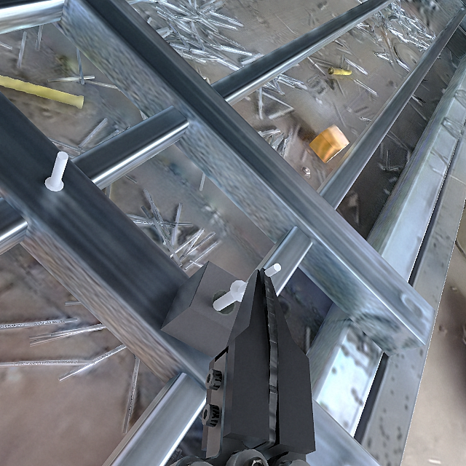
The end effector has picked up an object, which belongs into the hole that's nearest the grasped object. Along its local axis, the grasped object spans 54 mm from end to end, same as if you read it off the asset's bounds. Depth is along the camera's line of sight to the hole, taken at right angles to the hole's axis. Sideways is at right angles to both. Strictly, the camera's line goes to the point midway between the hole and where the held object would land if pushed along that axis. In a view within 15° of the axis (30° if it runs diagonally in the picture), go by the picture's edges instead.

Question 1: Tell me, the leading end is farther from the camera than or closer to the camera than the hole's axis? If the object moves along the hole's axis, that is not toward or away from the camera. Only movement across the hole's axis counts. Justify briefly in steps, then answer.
Leading end at [218, 305], hole at [223, 302]
Gap along the axis ≈ 1.6 mm
Pushed straight in, it lands at [216, 306]
Its miss has a component of 8.4 px closer to the camera
Scale that way ≈ 1.82 px/mm
Offset = 8.4 / 1.82 = 4.6 mm
Answer: Closer

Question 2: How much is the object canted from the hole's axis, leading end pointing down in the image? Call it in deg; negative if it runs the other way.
-1

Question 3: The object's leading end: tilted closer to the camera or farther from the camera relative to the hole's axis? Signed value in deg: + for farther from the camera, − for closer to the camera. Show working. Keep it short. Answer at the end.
Leading end at [218, 305]
50 mm back along its center line: [271, 270]
If it were straight, that would be at [283, 259]
The difference has a component of 15.0 px closer to the camera
At about 2.02 px/mm, that's 15.0 / 2.02 = 7.4 mm
Its tail end leans asin(7.4 / 50) = 9° that way, so its leading end points farther from the camera
Answer: 9

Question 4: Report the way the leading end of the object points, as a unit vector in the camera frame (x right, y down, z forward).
[-0.40, 0.39, 0.83]

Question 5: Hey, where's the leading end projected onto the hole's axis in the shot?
[225, 301]
